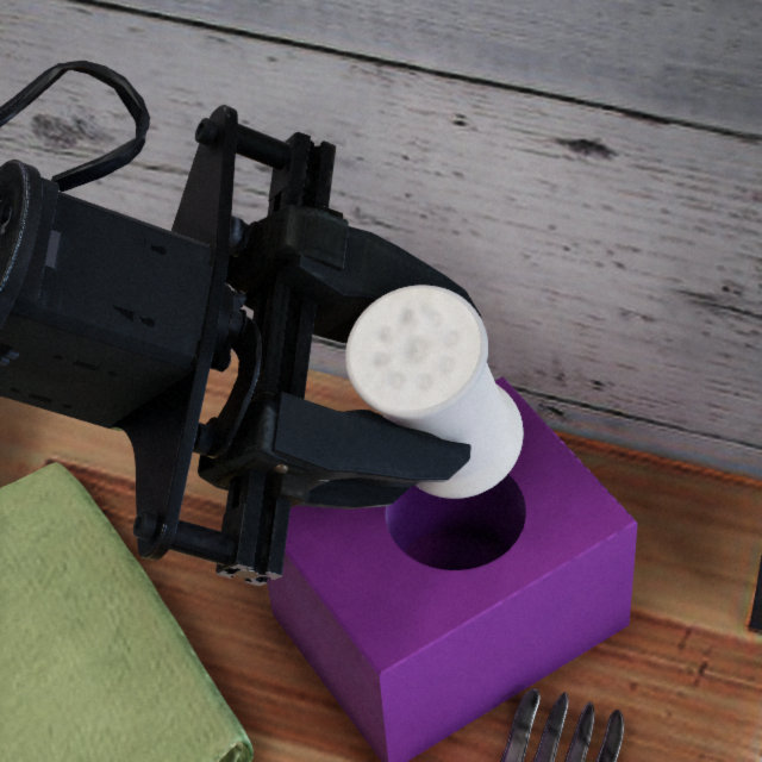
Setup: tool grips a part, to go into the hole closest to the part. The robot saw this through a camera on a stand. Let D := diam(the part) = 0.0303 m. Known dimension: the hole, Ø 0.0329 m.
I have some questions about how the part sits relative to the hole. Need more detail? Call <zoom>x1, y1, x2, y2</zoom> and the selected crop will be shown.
<zoom>170, 210, 620, 660</zoom>
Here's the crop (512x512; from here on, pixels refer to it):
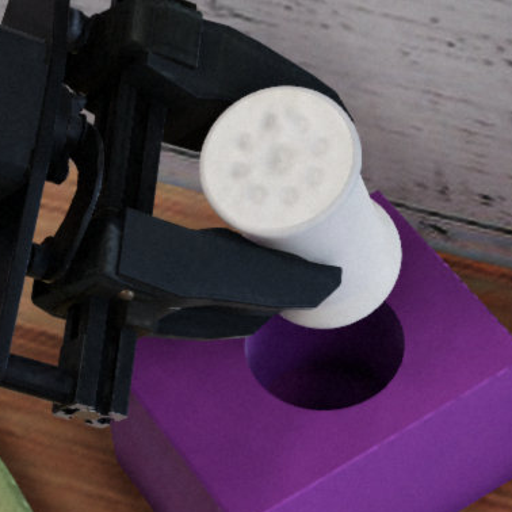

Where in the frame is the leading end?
(328, 260)

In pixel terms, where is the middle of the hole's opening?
(324, 343)

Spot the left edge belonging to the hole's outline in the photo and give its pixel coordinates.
(244, 346)

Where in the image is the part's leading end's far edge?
(322, 193)

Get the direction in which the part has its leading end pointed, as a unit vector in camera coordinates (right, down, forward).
[0.22, 0.40, 0.89]

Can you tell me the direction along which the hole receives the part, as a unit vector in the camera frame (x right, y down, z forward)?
[0.05, 0.63, 0.78]

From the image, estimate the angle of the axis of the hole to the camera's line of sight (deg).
35.3

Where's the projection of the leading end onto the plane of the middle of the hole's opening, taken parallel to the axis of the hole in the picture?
(330, 305)

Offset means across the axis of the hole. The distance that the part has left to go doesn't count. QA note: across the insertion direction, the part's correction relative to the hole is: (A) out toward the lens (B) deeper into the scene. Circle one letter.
A

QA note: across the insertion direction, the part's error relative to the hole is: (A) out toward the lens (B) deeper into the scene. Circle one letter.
B

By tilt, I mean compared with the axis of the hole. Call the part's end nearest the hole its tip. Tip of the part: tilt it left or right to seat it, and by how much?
Left by 9.6°

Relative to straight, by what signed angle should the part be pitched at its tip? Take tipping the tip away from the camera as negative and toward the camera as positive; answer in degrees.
+14.9°

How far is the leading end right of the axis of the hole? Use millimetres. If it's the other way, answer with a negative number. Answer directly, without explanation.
1.5

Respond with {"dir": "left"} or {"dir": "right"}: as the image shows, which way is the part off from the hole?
{"dir": "right"}

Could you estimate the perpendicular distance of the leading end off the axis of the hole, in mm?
9.6
